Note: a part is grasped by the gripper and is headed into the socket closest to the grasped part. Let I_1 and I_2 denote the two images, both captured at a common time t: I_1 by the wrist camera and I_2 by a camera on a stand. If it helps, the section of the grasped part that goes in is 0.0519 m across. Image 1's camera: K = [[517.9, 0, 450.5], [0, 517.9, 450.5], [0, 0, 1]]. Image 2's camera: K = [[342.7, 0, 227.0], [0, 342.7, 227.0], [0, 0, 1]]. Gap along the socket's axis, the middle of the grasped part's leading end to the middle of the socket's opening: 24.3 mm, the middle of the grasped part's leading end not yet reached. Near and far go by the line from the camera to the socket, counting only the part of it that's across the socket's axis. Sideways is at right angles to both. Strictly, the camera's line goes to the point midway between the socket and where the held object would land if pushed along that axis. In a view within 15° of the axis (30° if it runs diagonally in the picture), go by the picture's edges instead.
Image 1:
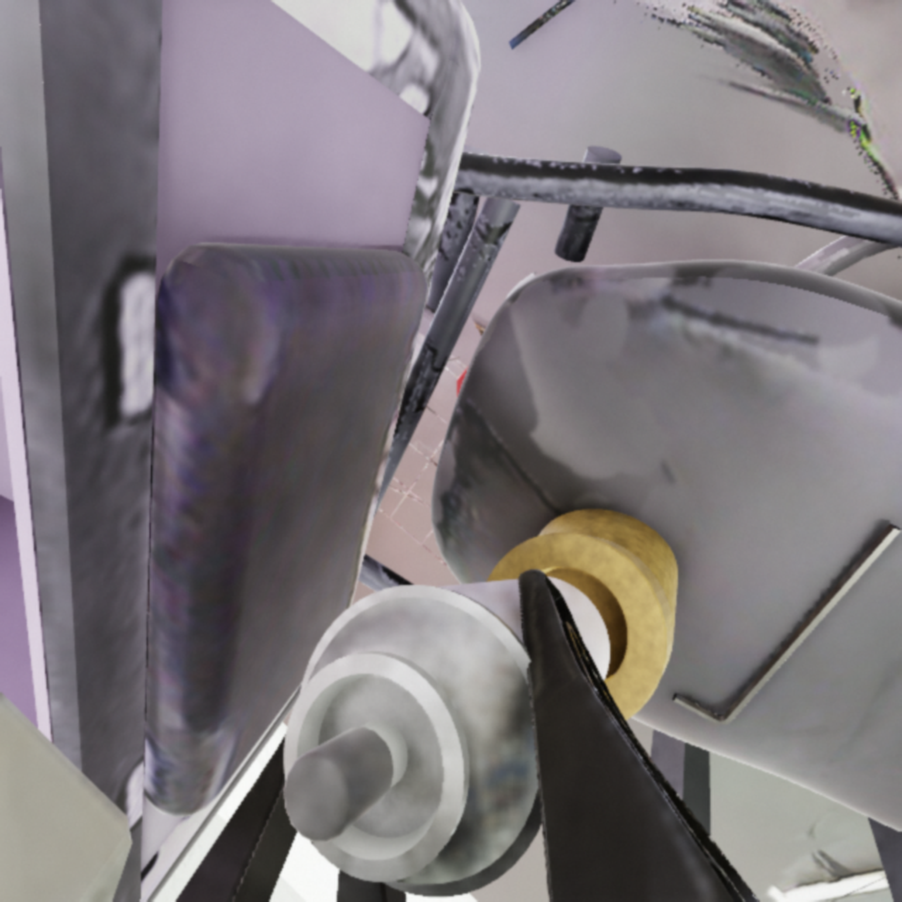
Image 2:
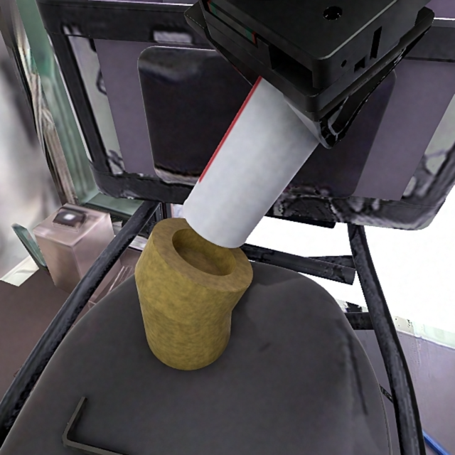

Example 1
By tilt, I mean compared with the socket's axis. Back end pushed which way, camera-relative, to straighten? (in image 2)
Away from the camera.
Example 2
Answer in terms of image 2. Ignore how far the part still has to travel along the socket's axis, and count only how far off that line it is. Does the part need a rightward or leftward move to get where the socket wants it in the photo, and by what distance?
Rightward, 4 mm
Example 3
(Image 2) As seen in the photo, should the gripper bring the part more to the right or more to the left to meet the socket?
It should bring it more to the right.
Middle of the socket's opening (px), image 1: [564, 628]
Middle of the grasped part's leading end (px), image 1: [541, 643]
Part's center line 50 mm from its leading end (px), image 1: [509, 665]
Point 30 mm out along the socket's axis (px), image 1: [544, 637]
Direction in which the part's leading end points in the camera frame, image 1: [0.36, 0.20, 0.91]
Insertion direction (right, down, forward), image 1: [0.45, 0.18, 0.87]
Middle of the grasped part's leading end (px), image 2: [214, 222]
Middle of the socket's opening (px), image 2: [205, 250]
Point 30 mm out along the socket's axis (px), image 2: [223, 219]
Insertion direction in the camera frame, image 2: [-0.46, 0.78, 0.42]
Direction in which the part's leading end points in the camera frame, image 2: [-0.50, 0.72, 0.48]
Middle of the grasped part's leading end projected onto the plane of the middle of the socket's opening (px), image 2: [200, 247]
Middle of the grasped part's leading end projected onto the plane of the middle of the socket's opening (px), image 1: [558, 635]
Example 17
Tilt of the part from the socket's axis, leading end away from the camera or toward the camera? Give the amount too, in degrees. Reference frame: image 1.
Away, 5°
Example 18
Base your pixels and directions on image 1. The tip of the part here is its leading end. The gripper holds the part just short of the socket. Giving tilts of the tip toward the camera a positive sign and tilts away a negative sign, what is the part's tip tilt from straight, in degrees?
-5°
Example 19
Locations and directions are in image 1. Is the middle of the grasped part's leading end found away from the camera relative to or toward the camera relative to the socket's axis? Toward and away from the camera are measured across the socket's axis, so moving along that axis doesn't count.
Away
